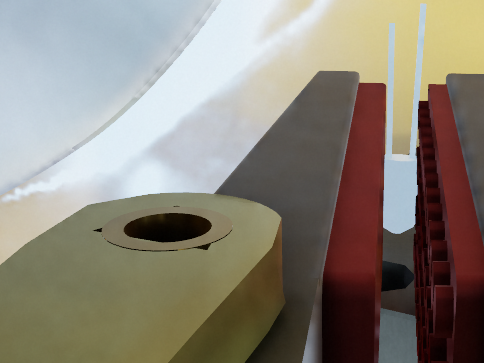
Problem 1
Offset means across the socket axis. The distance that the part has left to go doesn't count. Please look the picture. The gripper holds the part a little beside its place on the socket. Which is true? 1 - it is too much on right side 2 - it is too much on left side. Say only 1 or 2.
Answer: 1
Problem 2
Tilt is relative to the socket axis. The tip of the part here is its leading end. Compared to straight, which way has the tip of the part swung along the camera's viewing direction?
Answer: Toward the camera
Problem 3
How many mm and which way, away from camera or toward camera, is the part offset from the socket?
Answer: 6.4 mm toward the camera.
